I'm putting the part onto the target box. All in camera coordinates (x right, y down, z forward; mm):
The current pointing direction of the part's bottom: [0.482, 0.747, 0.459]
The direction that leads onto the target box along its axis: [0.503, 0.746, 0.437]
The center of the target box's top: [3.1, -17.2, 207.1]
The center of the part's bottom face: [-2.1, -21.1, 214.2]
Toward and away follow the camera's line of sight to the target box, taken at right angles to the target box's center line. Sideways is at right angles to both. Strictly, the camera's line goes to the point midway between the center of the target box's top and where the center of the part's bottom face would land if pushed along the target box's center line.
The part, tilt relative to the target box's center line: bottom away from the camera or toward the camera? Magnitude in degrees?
away, 1°
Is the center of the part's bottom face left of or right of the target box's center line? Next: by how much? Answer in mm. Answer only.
left, 2.6 mm
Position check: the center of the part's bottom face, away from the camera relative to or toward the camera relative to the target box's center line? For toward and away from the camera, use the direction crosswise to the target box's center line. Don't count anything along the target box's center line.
away
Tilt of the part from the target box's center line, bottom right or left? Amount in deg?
left, 1°
